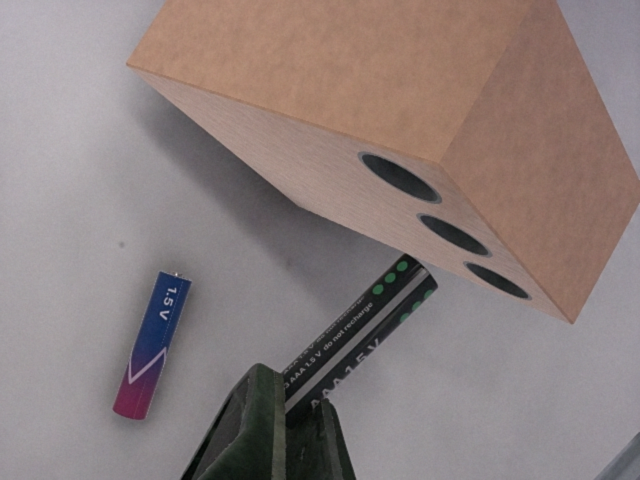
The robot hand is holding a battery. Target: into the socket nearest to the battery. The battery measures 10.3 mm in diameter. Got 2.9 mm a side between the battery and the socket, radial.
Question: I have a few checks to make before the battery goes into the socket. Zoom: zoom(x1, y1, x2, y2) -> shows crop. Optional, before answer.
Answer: zoom(250, 180, 550, 480)
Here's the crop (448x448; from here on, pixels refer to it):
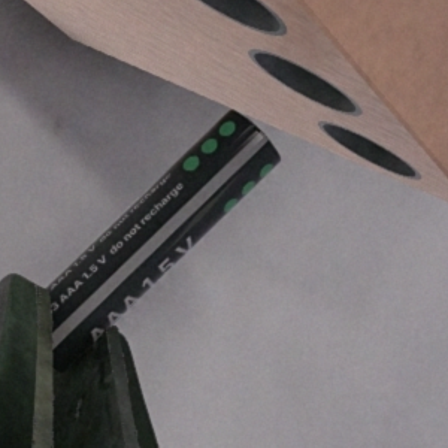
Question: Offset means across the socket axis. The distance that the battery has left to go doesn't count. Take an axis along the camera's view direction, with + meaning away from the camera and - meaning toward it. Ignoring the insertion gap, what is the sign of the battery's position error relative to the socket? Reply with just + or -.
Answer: +
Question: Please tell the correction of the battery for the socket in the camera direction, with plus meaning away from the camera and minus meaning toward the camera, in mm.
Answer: -2 mm
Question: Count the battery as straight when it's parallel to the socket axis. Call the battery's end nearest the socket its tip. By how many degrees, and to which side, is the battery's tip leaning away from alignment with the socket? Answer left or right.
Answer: 16 degrees, right
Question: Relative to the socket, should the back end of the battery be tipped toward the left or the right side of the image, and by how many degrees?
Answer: Toward the right side, 16 degrees
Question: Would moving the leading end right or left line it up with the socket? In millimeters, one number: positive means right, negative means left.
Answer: 2
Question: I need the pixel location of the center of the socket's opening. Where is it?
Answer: (304, 82)
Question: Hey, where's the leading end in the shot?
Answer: (258, 132)
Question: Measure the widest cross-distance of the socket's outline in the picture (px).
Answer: 115
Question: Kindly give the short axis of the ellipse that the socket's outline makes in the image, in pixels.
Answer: 23
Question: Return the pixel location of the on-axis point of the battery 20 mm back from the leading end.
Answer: (157, 230)
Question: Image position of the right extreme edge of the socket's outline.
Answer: (355, 111)
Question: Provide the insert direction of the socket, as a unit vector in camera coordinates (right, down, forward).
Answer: [0.51, -0.85, 0.12]
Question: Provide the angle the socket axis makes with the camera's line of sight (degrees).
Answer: 78
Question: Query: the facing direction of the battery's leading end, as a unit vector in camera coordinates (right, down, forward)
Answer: [0.72, -0.69, 0.09]
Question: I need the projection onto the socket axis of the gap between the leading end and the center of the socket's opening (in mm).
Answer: 9
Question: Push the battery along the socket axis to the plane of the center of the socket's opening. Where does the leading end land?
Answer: (289, 77)
